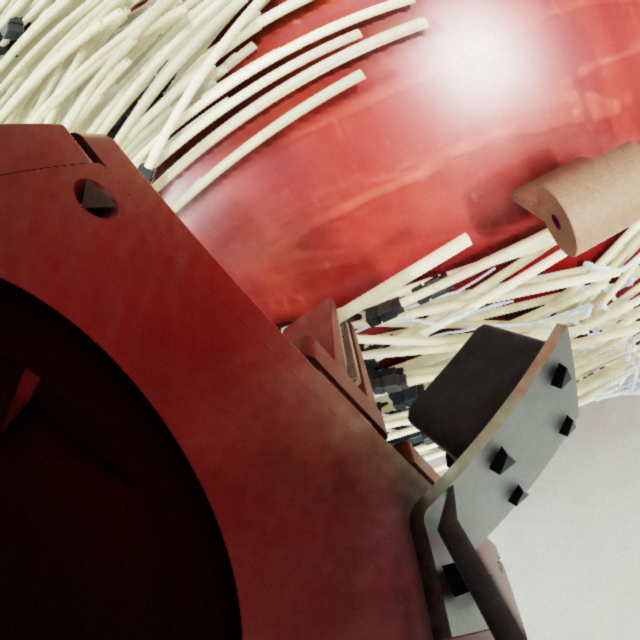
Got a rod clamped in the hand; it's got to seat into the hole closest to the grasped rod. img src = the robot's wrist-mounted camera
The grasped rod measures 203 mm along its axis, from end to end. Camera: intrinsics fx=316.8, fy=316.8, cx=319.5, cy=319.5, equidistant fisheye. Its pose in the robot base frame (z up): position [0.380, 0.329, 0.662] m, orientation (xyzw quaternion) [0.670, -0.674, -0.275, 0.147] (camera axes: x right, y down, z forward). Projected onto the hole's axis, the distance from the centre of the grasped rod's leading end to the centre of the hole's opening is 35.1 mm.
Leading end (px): (468, 238)
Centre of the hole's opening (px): (556, 222)
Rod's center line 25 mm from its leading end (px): (412, 272)
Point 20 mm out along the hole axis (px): (513, 244)
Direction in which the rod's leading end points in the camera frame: [0.80, -0.48, -0.36]
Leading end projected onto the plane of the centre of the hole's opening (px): (547, 197)
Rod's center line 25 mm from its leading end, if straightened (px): (410, 268)
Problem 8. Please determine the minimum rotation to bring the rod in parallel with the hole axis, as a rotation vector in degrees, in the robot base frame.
[-6, -4, -1]
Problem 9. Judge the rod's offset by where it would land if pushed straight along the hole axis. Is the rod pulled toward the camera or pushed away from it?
pulled
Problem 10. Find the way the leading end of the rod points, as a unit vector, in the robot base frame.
[0.55, -0.82, -0.12]
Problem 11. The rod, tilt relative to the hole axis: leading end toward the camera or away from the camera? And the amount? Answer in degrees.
6.0° away
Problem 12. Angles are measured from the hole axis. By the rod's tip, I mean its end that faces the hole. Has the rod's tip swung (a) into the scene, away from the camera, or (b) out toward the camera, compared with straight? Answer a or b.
a
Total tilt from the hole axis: 7.0°
